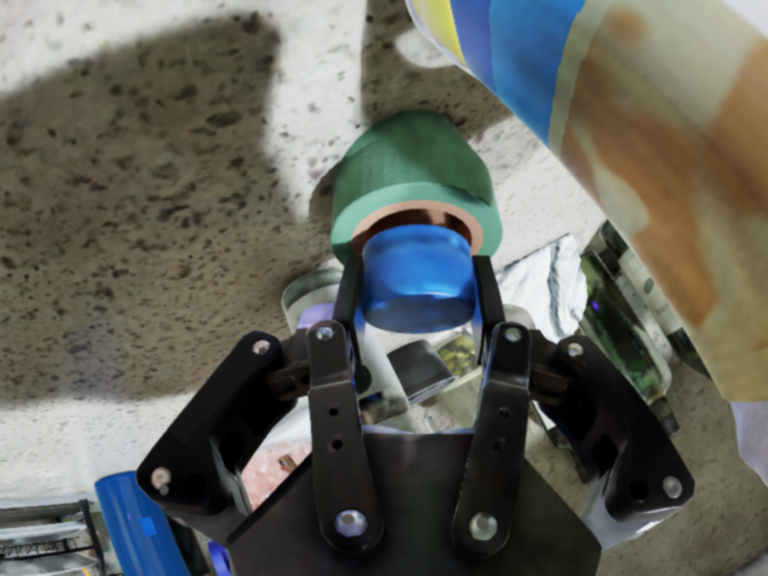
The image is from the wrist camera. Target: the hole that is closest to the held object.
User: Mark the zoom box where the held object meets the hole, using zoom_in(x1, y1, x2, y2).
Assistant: zoom_in(300, 130, 510, 340)
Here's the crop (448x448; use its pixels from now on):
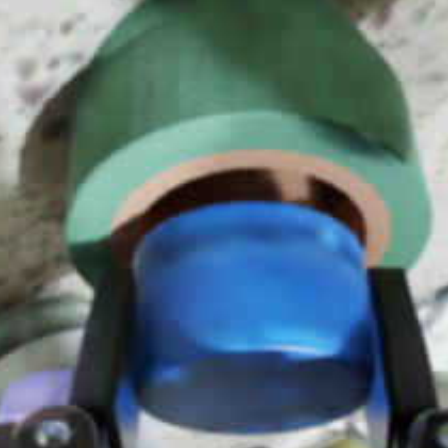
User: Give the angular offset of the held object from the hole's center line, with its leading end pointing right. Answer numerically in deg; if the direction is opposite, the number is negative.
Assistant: 1
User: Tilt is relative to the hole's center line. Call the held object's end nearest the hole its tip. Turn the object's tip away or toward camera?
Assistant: away
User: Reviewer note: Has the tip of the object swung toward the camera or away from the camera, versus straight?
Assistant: The tip has swung 6° toward the camera.
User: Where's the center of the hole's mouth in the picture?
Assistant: (250, 245)
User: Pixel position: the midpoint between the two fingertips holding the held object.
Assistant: (253, 302)
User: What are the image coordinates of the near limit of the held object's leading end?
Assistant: (243, 196)
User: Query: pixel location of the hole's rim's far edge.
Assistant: (254, 307)
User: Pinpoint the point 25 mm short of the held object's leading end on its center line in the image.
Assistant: (253, 390)
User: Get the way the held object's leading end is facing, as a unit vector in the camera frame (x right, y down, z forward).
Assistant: [0.00, -0.91, 0.41]
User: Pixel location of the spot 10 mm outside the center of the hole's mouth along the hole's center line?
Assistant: (253, 291)
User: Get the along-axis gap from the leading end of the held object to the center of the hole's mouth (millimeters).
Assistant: 3.1 mm
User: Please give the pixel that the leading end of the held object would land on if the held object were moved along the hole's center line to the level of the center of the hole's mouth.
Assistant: (247, 246)
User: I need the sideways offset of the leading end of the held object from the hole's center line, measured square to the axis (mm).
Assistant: 0.7 mm
